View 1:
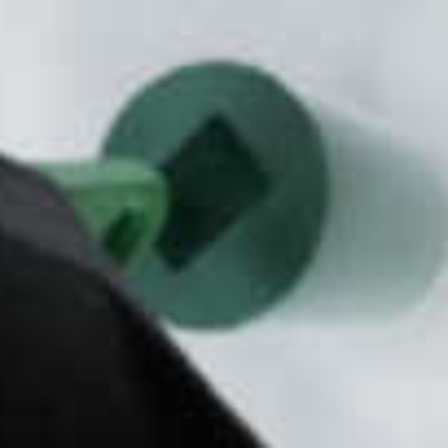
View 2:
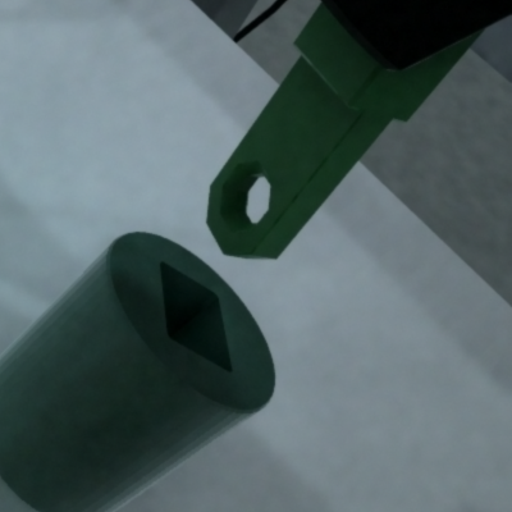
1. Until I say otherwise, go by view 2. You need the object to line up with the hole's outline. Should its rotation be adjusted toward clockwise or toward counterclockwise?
It should be adjusted toward clockwise.

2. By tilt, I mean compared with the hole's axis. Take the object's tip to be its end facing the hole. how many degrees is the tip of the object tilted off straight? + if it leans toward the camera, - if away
-6.7°

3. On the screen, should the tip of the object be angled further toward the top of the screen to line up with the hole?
Yes

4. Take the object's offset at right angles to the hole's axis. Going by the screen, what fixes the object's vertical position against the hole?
Bring it lower
